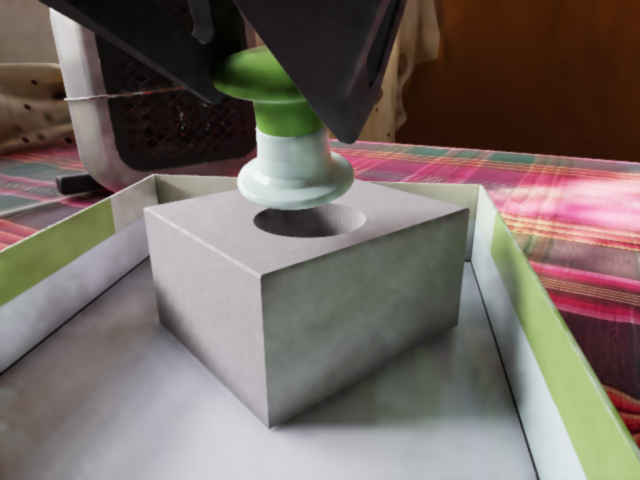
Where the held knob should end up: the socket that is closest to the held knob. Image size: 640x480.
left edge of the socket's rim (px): x=253, y=219
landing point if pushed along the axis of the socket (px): x=297, y=229
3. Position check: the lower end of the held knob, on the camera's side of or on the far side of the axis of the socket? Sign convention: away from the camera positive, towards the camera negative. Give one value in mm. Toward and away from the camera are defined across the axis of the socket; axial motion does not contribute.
-10
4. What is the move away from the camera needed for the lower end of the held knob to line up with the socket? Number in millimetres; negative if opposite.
10
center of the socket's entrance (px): x=309, y=218
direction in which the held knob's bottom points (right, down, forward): [0.05, 0.81, 0.58]
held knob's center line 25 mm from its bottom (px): x=288, y=87
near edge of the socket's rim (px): x=310, y=237
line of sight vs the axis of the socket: 72 degrees
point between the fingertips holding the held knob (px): x=289, y=102
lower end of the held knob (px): x=296, y=180
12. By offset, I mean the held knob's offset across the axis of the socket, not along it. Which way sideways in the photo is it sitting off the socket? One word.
left
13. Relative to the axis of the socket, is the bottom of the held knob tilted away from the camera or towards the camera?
away
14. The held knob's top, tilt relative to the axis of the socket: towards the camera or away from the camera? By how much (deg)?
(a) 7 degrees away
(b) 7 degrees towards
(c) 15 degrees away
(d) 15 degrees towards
d
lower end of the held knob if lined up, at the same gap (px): x=308, y=171
